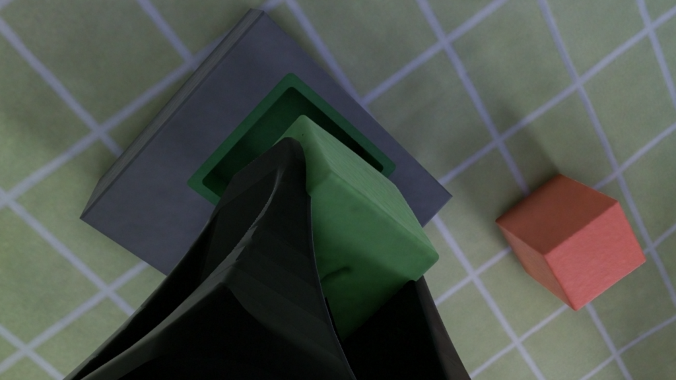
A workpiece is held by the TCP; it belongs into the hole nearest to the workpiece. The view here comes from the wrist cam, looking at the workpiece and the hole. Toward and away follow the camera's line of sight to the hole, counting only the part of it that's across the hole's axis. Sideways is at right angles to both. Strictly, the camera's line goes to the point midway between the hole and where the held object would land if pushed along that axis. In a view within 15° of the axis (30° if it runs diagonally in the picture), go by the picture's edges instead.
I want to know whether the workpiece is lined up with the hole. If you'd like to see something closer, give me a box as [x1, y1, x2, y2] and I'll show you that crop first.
[100, 0, 460, 360]
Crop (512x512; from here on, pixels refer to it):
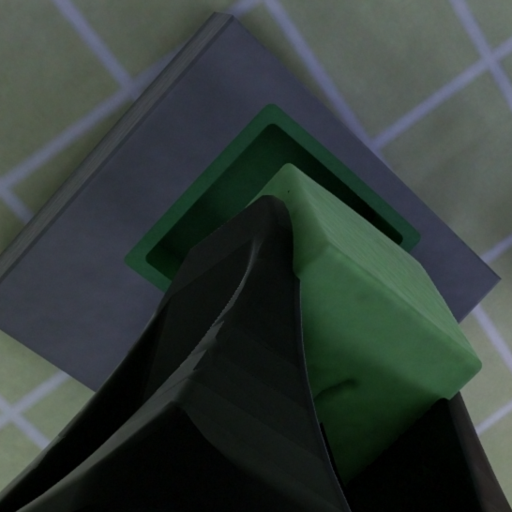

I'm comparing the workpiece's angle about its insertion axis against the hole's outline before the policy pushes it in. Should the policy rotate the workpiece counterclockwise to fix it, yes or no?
No.

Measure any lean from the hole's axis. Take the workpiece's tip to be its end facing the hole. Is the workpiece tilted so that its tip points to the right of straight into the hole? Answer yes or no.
yes

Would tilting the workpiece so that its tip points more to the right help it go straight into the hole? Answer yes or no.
no

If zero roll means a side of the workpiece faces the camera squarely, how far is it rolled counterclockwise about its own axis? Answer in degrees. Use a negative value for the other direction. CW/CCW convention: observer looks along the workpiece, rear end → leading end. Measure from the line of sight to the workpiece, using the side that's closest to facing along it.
+28

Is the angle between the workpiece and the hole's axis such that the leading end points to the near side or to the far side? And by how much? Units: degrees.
5° to the near side

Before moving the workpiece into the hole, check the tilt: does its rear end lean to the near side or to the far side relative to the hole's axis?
Far side
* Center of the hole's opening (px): (279, 248)
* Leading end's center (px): (297, 281)
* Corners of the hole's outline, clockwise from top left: (273, 114), (405, 238), (284, 367), (142, 259)
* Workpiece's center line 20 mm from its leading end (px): (319, 335)
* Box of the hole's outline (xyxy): [142, 114, 405, 367]
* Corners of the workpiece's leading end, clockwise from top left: (289, 154), (423, 266), (304, 390), (162, 297)
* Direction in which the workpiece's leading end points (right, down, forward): [-0.22, -0.43, 0.87]

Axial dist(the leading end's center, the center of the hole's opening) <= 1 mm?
No
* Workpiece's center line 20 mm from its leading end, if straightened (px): (321, 322)
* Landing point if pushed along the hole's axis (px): (277, 247)
